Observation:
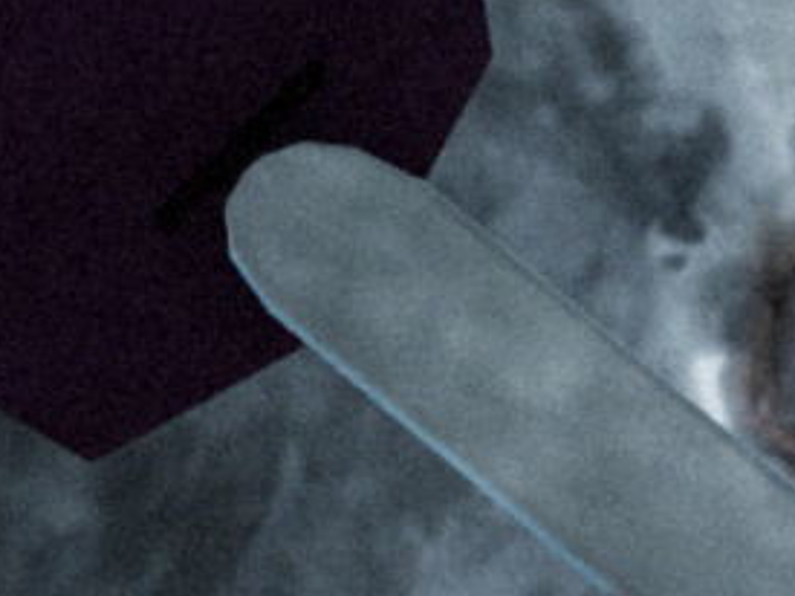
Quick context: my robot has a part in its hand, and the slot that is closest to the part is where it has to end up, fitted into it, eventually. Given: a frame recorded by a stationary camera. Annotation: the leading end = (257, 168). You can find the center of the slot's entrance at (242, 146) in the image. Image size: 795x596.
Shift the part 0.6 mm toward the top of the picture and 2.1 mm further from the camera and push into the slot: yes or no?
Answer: No. That move goes the wrong way. Twist the part 9° anticlockwise, as seen from its back end. Shift the part 0.6 mm toward the top of the picture and 2.1 mm nearer to the camera. Then push it straight in.
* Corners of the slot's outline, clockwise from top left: (146, 220), (319, 50), (330, 77), (165, 241)
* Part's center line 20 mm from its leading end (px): (464, 339)
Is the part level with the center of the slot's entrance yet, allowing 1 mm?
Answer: Yes
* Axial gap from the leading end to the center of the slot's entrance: 0.4 mm
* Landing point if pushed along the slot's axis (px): (253, 165)
